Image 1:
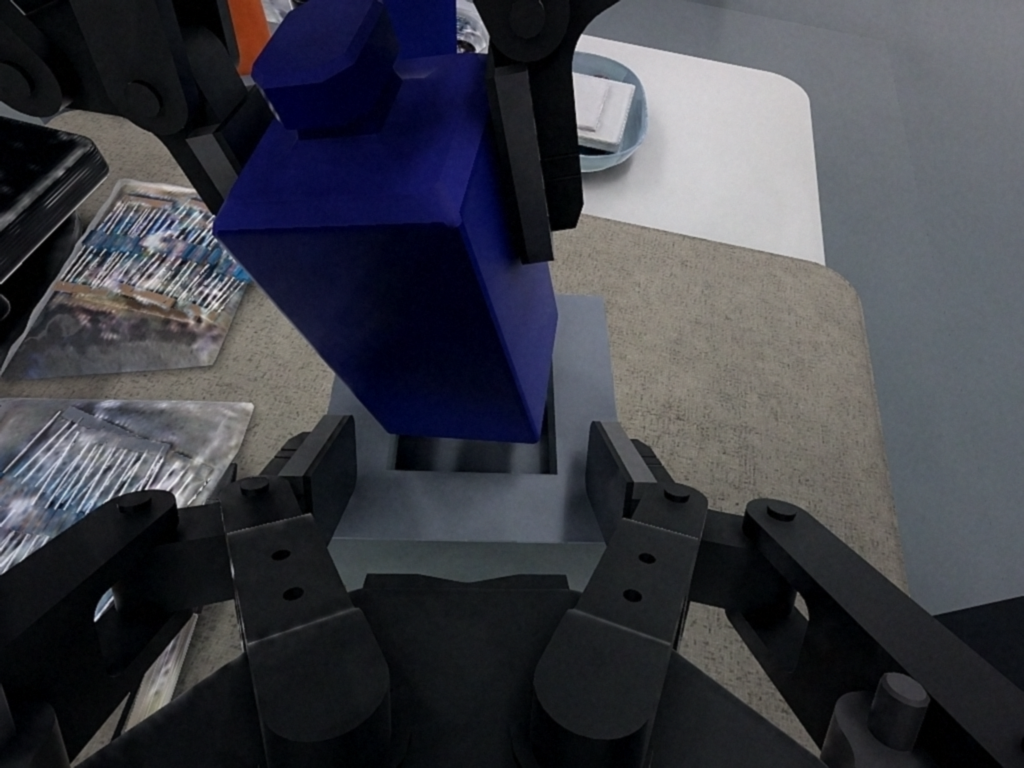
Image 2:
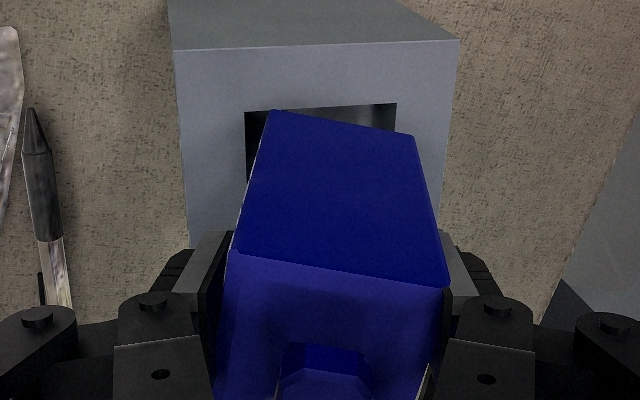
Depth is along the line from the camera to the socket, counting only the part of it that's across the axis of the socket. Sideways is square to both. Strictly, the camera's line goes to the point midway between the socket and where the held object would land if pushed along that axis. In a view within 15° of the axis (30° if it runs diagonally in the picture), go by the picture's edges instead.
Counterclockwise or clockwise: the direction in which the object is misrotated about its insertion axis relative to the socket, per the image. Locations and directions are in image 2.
clockwise

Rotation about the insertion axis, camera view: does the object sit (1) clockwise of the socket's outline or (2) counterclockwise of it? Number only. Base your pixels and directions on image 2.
1

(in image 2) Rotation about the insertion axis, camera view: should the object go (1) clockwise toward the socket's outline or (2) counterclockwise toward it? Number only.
2

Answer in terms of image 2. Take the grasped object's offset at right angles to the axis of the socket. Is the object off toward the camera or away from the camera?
toward the camera

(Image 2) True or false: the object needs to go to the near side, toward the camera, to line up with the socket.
False

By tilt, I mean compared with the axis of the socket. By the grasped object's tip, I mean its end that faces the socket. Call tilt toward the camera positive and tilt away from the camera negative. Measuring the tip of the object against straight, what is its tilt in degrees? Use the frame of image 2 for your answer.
-7°

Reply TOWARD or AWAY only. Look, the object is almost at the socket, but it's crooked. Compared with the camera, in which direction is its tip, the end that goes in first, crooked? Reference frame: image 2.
AWAY

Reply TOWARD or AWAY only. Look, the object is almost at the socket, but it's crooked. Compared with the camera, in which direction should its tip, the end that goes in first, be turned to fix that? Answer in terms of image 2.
TOWARD

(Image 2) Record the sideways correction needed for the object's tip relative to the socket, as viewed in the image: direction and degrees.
Left, 14°

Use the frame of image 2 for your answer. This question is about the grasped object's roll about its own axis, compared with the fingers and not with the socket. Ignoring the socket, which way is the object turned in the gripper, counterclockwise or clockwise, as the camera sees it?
It's turned clockwise in the gripper.

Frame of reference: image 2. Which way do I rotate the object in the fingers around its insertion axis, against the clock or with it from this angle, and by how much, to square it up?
Against the clock, 11°

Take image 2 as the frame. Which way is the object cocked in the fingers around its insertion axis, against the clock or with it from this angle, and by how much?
With the clock, 11°
